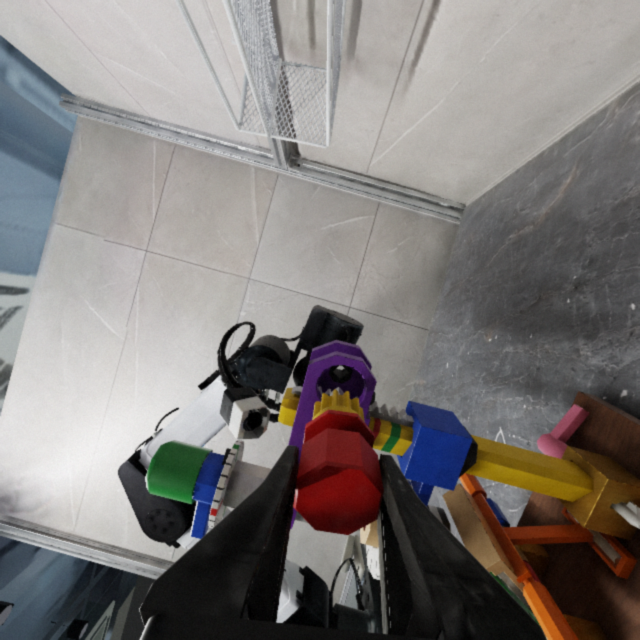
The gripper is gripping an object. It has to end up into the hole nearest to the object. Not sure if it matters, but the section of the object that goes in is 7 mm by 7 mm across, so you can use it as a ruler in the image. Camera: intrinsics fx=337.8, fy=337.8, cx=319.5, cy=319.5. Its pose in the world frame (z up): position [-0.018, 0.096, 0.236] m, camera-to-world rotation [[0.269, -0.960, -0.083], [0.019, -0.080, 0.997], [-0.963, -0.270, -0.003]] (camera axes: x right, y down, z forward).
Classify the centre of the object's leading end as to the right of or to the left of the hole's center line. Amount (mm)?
left, 1.9 mm
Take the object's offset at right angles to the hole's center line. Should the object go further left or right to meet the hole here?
right
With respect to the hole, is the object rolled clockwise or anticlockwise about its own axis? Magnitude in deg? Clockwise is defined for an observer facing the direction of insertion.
clockwise, 7 deg
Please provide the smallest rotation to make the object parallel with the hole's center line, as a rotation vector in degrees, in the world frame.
[-1, 0, 6]
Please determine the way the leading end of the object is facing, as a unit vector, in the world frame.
[0.21, 0.98, 0.02]
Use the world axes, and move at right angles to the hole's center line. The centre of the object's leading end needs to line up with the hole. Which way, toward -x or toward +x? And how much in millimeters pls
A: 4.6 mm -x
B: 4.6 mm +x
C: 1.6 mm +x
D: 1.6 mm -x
B
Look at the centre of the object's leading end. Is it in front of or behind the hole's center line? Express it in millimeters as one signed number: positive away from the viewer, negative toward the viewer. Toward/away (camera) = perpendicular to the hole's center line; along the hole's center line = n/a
4.3
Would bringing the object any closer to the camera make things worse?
No
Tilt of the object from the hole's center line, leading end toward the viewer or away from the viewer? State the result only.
toward
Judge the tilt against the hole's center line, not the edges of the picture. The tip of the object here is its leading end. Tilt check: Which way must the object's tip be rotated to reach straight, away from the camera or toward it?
The tip must be rotated 6° away from the camera.
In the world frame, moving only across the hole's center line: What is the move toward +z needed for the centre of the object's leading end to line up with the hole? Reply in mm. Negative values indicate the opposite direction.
-0.5
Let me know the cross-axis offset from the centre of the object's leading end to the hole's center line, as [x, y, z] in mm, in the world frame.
[4.6, -0.5, -0.5]
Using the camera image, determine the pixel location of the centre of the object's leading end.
(338, 391)
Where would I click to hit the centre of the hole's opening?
(340, 372)
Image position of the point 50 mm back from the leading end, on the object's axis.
(337, 443)
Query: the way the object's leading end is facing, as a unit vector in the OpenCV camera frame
[0.05, -0.28, 0.96]
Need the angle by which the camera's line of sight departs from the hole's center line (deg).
19 deg
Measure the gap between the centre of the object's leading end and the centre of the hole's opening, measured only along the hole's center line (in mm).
22.0 mm
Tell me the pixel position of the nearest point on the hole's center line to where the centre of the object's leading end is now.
(341, 384)
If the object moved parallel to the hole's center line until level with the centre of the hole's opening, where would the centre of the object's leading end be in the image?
(338, 378)
